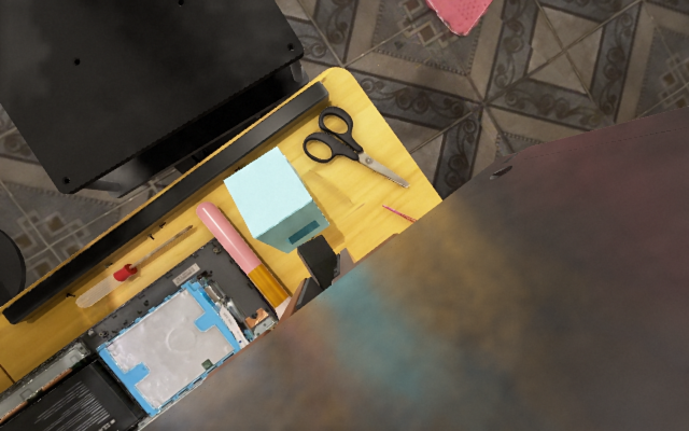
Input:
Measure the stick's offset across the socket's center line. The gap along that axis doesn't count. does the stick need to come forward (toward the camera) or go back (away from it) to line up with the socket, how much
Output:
back, 6.1 mm
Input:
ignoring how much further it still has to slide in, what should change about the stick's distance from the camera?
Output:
make it farther
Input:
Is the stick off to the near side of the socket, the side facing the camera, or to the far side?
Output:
near
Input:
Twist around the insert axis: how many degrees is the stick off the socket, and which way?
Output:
21°, clockwise
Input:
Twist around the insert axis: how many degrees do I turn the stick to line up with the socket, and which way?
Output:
21°, counterclockwise
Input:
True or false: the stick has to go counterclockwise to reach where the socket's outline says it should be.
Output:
True.
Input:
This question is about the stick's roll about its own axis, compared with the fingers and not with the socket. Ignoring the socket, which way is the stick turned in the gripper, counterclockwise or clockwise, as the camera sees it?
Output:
It's turned clockwise in the gripper.
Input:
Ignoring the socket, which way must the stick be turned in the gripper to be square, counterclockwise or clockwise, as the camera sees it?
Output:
It must be turned counterclockwise in the gripper.
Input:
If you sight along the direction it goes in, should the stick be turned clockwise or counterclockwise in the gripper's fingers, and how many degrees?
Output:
Counterclockwise, 27 degrees
